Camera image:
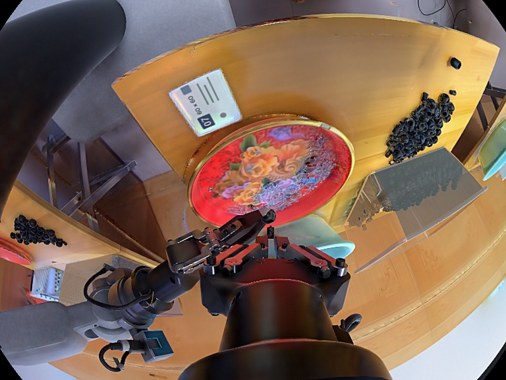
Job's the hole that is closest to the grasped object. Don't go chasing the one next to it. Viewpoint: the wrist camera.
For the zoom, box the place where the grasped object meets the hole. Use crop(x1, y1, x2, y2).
crop(210, 200, 310, 300)
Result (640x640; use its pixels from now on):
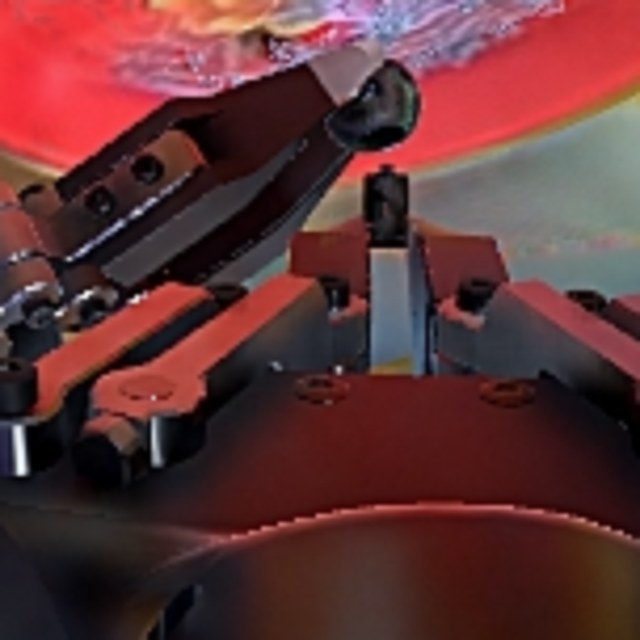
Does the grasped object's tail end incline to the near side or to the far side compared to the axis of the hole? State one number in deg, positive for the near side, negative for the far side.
-14
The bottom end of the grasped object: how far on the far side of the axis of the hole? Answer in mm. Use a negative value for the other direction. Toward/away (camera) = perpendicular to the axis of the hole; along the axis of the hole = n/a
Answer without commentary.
2
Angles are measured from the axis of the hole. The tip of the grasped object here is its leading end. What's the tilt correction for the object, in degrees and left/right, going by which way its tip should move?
17° left
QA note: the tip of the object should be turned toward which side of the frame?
Left
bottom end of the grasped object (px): [387, 164]
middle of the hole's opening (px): [381, 138]
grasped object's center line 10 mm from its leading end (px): [385, 220]
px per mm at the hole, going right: 5.7
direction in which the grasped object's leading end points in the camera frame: [0.04, -0.95, 0.31]
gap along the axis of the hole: 4 mm
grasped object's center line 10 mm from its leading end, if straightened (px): [401, 215]
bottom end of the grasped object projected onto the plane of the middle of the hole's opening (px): [381, 143]
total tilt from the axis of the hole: 22 deg
